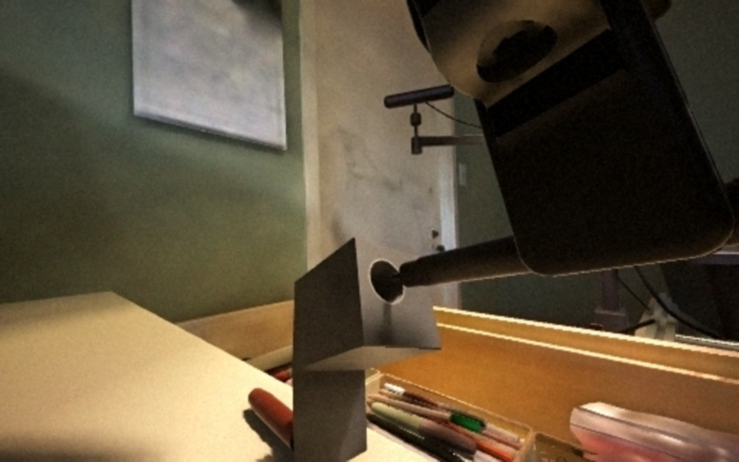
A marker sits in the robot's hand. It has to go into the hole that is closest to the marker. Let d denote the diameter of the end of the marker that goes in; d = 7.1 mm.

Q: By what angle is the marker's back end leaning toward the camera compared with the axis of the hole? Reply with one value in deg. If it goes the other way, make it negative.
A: +10

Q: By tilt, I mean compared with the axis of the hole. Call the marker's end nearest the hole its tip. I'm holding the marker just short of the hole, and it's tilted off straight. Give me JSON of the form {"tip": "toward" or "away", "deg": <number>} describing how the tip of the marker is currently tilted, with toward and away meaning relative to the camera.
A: {"tip": "away", "deg": 10}

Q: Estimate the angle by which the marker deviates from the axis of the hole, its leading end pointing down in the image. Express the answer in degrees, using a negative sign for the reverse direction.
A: -11

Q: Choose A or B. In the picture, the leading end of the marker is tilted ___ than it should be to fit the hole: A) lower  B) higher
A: B

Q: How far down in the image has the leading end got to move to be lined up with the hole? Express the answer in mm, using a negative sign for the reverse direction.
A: +0.2

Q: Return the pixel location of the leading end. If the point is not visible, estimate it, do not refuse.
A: [392, 277]

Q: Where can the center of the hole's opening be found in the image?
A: [387, 280]

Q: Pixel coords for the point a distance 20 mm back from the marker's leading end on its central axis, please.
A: [450, 266]

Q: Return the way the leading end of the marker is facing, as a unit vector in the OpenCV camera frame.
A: [-0.58, 0.24, 0.78]

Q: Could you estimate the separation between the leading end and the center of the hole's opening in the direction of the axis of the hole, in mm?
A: 1.7 mm

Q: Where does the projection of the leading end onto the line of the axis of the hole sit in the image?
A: [391, 278]

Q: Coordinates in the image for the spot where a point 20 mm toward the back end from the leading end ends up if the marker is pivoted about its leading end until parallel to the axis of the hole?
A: [450, 246]

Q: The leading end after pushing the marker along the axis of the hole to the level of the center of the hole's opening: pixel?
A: [387, 279]
